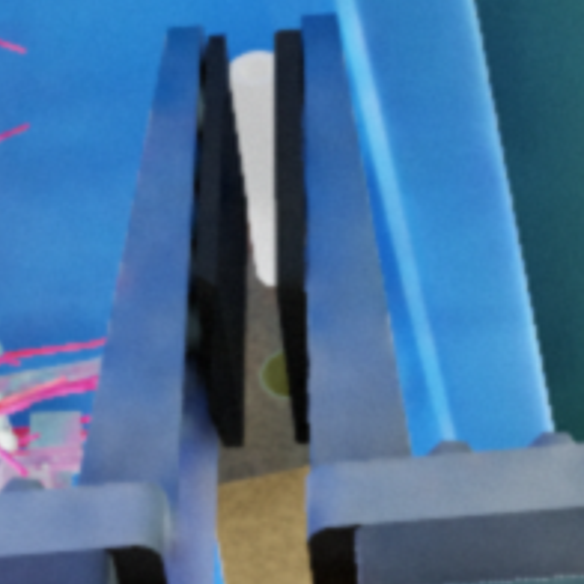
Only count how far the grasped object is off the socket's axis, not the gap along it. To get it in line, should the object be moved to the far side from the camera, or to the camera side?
To the far side from the camera, 3.1 mm.

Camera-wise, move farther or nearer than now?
Farther
